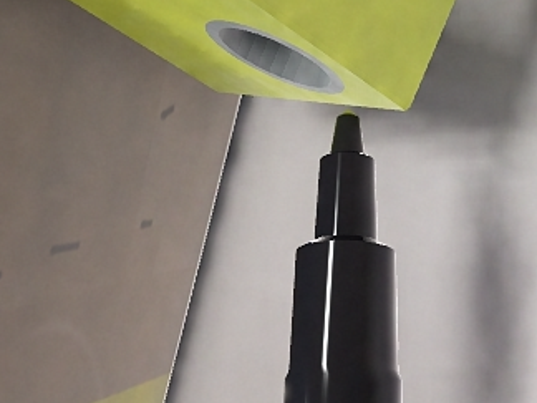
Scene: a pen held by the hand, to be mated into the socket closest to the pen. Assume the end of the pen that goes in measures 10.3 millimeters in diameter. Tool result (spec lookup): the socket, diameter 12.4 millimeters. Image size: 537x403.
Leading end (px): (348, 109)
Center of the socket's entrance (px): (275, 58)
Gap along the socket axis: 2.0 mm
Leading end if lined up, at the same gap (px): (267, 76)
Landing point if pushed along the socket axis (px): (355, 91)

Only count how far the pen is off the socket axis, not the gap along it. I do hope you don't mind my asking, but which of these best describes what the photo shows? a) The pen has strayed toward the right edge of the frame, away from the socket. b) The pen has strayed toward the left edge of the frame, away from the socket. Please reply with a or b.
a

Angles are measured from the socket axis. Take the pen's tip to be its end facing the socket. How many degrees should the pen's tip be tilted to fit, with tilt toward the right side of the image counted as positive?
21°

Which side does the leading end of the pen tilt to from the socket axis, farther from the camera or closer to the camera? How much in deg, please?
Farther, 9 degrees

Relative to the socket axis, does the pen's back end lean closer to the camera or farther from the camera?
Closer

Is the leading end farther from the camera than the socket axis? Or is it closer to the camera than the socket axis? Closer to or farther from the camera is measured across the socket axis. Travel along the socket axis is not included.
Closer

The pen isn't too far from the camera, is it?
No, it isn't.
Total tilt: 22 degrees
